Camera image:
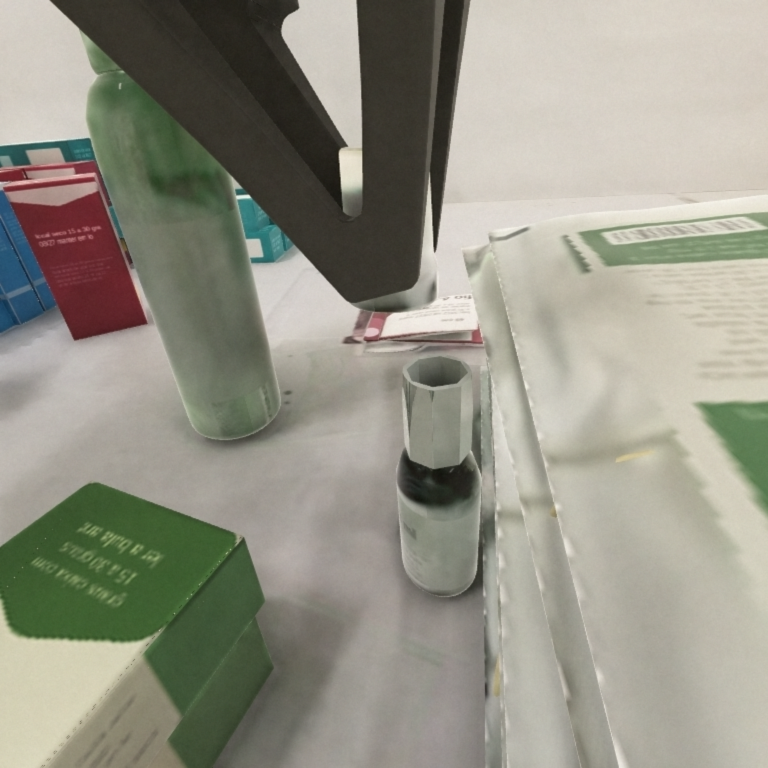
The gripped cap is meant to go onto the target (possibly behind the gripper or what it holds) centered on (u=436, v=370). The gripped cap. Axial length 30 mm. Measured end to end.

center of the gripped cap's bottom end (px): (391, 296)
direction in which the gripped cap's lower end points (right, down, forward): [0.06, 0.87, 0.49]
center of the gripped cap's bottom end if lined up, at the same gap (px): (435, 296)
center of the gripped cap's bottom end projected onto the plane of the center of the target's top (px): (396, 370)
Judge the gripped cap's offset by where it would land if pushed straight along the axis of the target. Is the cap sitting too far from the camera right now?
Yes
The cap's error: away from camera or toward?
Away from the camera.
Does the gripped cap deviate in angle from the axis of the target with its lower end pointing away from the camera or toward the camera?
toward
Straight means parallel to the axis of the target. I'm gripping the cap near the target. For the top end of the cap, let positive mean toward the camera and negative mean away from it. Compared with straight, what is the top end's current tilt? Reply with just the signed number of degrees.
-2
